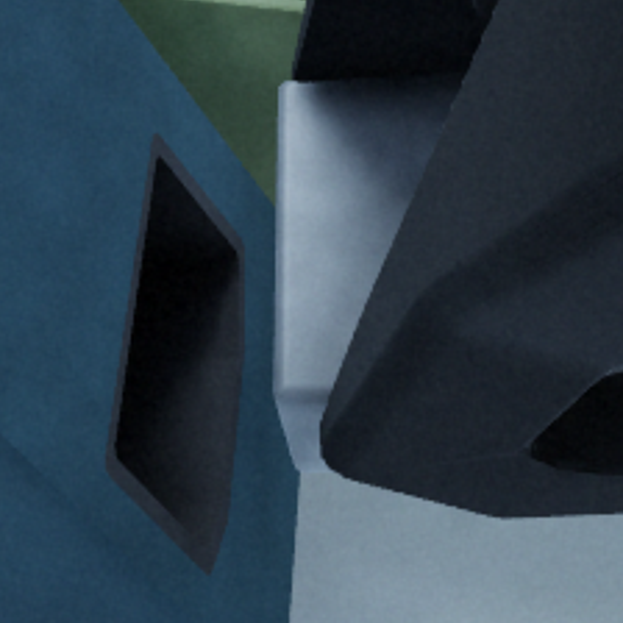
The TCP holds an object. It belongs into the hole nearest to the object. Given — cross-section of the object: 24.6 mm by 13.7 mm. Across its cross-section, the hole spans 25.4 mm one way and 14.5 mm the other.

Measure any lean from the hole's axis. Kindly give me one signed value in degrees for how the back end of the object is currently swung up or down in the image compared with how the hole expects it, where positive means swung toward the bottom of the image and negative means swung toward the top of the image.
+10°
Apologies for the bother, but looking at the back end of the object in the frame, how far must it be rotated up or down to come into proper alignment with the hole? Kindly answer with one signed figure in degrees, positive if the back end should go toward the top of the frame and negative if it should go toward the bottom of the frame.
+10°
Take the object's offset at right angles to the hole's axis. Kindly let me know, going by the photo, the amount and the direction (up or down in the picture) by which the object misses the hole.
Up, 3.7 mm
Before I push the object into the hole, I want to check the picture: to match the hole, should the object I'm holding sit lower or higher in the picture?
lower
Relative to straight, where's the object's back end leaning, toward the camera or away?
It's leaning away from the camera.
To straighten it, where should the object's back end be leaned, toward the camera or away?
It should be leaned toward the camera.
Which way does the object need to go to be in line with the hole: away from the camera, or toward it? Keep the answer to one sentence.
It needs to go toward the camera.
